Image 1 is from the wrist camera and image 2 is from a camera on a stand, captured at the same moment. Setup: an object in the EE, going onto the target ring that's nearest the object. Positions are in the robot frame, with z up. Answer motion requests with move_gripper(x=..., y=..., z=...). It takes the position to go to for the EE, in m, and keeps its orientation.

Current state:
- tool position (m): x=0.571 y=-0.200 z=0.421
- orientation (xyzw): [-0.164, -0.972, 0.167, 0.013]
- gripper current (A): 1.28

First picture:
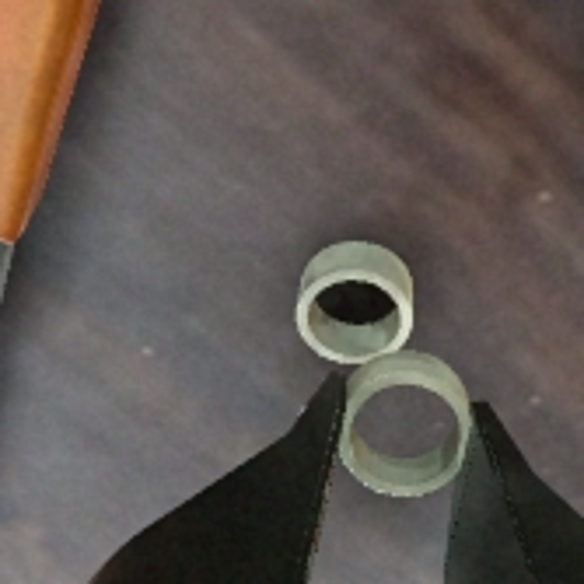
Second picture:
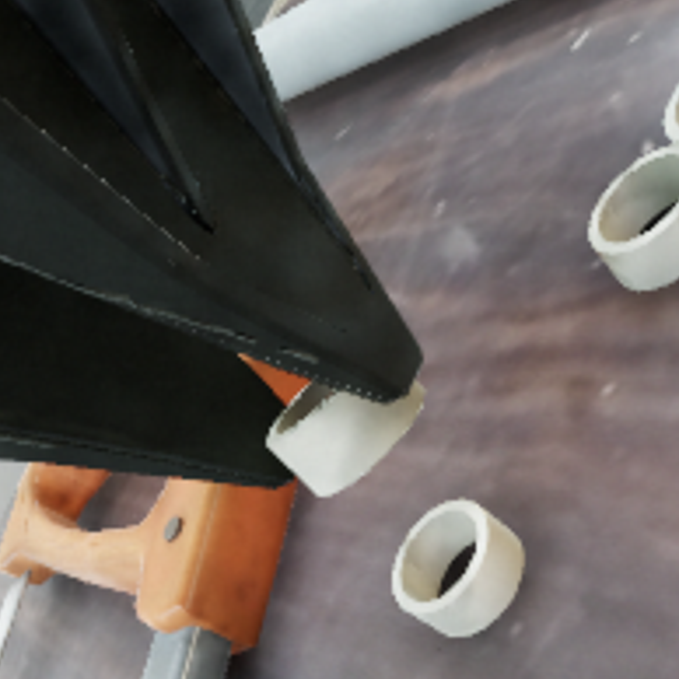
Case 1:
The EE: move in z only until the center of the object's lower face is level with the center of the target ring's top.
move_gripper(x=0.571, y=-0.200, z=0.396)

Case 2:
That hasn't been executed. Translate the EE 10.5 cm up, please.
move_gripper(x=0.571, y=-0.200, z=0.526)
